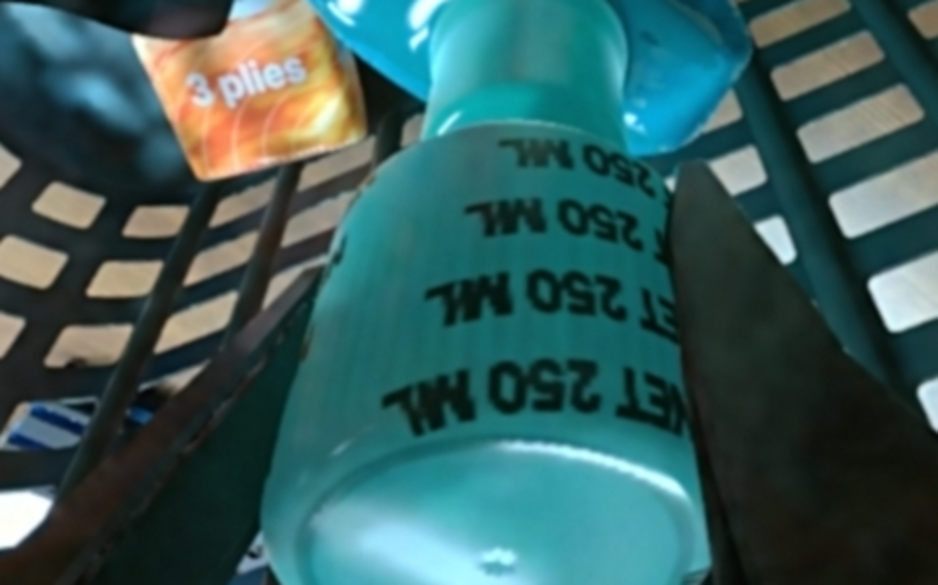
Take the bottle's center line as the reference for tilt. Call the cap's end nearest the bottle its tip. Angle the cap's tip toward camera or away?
away
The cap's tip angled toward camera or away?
toward
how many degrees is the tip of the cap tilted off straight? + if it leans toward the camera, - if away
+2.2°
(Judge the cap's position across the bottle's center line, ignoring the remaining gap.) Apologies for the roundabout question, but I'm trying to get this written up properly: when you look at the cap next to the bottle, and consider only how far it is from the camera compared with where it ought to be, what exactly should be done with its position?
Move it farther from the camera
